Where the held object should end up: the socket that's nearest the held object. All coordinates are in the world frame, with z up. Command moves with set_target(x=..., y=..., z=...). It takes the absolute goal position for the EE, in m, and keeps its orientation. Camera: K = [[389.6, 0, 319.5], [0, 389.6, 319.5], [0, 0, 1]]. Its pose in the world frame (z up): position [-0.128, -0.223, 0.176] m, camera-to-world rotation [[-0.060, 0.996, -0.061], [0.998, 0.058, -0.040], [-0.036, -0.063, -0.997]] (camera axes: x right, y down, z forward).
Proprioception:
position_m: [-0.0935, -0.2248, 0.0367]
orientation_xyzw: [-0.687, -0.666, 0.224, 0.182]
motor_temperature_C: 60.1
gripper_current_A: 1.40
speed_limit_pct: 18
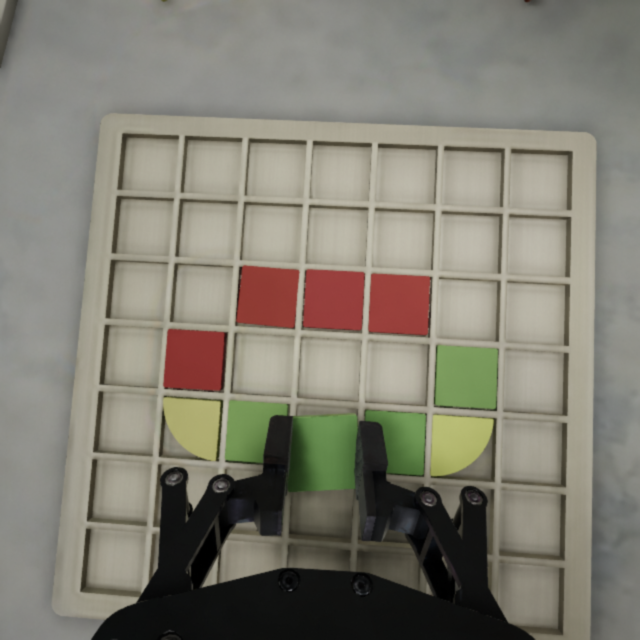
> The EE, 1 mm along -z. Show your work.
Now at [-0.0935, -0.2248, 0.0367]
Move by [0.0000, 0.0000, -0.0010]
x: -0.0935 + 0.0000 = -0.0935
y: -0.2248 + 0.0000 = -0.2248
z: 0.0367 - 0.0010 = 0.0357
Final answer: set_target(x=-0.0935, y=-0.2248, z=0.0357)
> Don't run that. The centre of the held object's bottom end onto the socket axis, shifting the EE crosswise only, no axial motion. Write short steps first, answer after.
Now at [-0.0935, -0.2248, 0.0367]
Move by [0.0015, 0.0007, 0.0000]
x: -0.0935 + 0.0015 = -0.0920
y: -0.2248 + 0.0007 = -0.2241
z: 0.0367 + 0.0000 = 0.0367
Final answer: set_target(x=-0.0920, y=-0.2241, z=0.0367)
